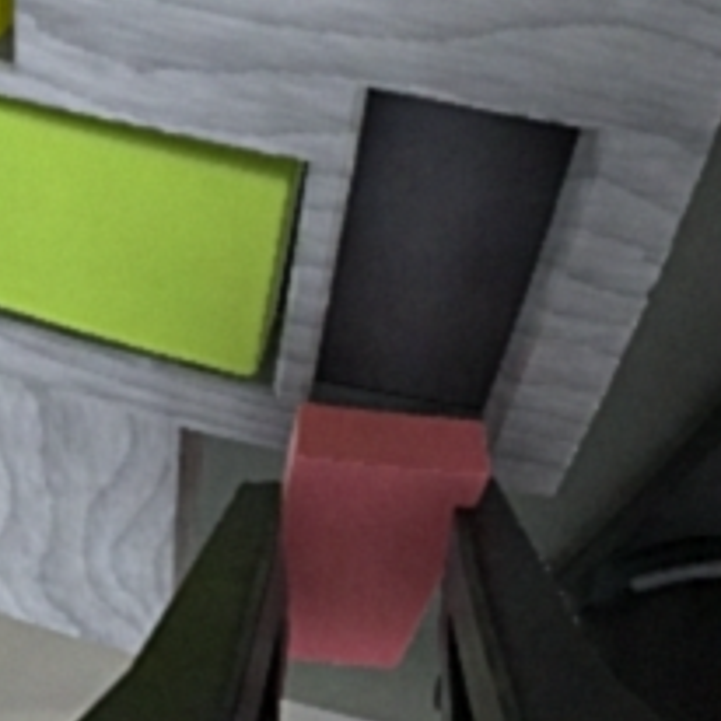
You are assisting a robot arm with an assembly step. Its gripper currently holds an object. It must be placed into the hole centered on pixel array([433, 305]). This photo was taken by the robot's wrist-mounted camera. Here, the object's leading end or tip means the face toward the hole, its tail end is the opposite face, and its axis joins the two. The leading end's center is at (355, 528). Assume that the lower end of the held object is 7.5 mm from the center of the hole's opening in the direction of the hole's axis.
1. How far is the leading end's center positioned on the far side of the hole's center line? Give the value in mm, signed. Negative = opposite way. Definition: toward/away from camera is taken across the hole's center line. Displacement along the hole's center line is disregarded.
30.0
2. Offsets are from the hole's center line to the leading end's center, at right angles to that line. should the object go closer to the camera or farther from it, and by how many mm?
closer to the camera, 30.0 mm
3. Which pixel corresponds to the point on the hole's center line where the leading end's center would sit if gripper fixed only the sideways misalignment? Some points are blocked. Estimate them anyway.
(428, 357)
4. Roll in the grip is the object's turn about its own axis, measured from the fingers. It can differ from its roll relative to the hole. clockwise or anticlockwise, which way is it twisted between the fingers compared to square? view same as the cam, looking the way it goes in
clockwise
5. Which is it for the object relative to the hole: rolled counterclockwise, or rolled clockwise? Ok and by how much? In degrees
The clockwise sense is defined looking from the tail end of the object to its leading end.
1 degree clockwise
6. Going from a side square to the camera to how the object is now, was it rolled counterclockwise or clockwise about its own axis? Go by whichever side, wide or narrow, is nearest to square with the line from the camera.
clockwise
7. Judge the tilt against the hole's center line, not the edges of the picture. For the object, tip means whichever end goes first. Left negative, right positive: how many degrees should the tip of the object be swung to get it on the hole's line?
7°
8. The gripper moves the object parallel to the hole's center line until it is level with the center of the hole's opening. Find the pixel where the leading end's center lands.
(363, 479)
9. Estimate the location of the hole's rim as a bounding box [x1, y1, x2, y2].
[297, 85, 606, 462]
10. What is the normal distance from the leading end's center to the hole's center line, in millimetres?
30.5
